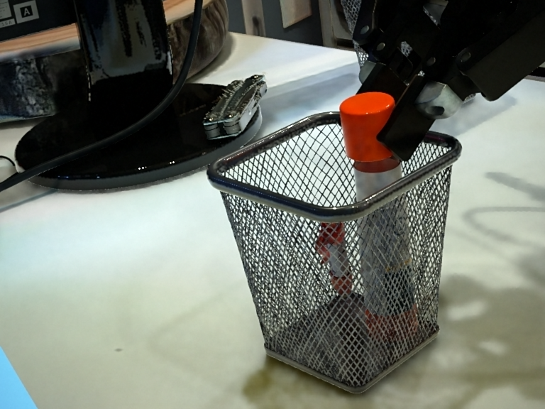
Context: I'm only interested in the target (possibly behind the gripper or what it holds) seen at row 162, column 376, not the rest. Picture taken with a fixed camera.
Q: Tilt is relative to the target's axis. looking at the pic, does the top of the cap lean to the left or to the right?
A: left

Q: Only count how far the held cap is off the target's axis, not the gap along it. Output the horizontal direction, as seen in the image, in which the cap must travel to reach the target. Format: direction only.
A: right

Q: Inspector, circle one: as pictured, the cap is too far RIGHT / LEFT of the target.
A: Left

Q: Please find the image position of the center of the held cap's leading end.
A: (372, 149)

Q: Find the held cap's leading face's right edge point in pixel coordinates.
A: (400, 145)

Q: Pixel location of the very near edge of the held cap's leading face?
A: (374, 161)

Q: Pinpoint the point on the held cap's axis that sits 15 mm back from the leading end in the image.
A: (369, 121)

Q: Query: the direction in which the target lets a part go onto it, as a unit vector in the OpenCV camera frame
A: [0.12, 0.90, 0.43]

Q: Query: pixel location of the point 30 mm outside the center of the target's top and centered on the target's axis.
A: (372, 106)

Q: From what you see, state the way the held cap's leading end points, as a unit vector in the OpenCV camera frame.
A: [0.17, 0.87, 0.46]

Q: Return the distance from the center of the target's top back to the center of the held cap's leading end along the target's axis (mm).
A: 7.0 mm

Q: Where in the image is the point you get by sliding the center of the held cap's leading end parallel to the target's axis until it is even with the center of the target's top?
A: (374, 162)

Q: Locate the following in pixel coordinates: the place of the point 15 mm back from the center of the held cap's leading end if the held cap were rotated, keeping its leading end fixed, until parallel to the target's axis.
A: (370, 121)
